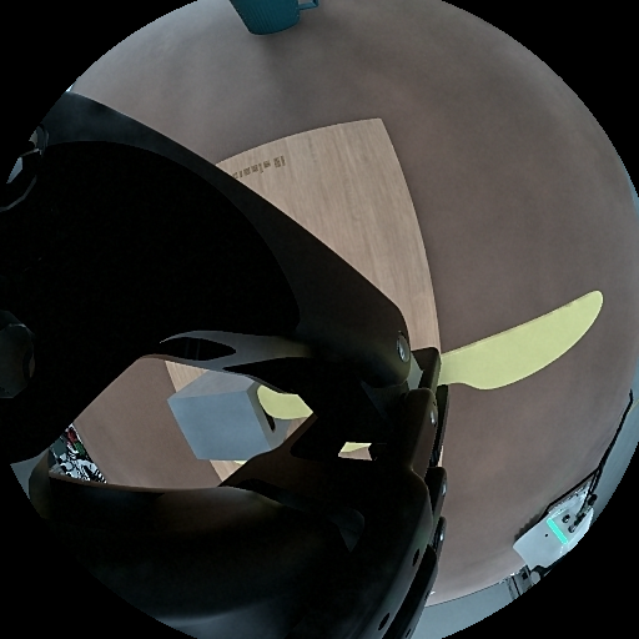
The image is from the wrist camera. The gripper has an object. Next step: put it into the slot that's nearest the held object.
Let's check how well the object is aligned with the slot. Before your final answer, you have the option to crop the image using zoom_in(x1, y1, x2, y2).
zoom_in(200, 350, 330, 480)
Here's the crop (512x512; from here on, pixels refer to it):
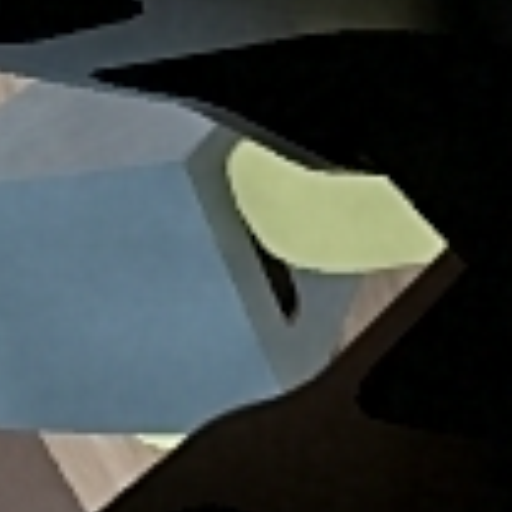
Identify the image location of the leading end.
(244,208)
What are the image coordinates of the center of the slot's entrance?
(264,239)
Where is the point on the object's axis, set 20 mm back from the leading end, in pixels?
(362,192)
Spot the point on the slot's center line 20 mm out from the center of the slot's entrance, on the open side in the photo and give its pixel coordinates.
(393,222)
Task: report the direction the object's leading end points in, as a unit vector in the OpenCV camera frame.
[-0.87, 0.29, 0.40]
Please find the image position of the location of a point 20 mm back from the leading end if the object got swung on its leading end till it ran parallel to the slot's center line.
(380,188)
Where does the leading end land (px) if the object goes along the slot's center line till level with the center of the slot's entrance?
(233,209)
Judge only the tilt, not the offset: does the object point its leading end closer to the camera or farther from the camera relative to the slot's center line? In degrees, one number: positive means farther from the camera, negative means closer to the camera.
16
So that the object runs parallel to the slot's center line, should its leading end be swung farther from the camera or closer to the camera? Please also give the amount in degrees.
closer, 16 deg
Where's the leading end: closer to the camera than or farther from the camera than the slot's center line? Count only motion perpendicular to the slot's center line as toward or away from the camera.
closer
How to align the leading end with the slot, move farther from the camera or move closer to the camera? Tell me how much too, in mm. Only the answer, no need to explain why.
farther, 8 mm
